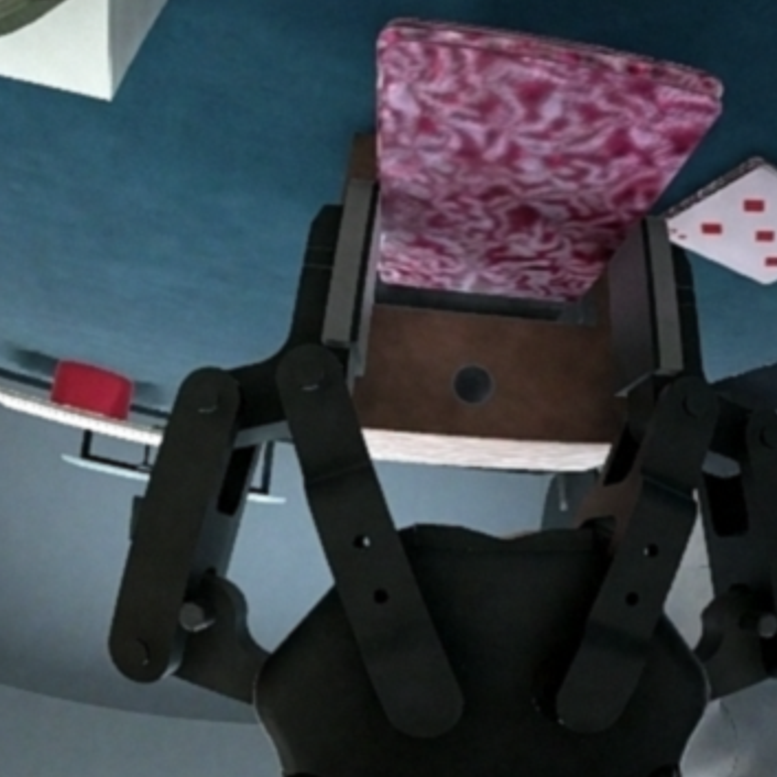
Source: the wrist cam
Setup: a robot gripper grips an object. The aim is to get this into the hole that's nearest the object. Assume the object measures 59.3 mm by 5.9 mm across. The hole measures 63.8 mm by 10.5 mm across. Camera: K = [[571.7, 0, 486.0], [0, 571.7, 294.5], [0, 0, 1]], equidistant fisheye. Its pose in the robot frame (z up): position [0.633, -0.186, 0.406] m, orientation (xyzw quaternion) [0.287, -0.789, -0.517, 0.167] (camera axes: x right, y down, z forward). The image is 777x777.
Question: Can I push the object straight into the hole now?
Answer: Not yet. Move the object 2.8 mm closer to the camera. Then slide it straight in.
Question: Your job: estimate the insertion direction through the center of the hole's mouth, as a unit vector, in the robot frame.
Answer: [-0.49, 0.87, 0.00]
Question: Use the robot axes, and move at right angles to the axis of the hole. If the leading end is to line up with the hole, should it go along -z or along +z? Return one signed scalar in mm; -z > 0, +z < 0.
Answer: -2.7
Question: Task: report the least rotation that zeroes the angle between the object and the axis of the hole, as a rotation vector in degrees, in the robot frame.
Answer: [0, 0, -1]
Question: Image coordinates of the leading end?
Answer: (481, 284)
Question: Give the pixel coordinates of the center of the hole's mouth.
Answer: (477, 296)
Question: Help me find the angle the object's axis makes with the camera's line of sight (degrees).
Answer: 26
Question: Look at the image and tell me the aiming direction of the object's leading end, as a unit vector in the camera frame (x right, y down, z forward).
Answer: [-0.15, 0.40, 0.90]
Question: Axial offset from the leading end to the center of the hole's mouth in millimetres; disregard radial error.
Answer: 2.9 mm
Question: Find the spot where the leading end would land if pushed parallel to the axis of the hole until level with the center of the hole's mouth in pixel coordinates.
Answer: (479, 288)
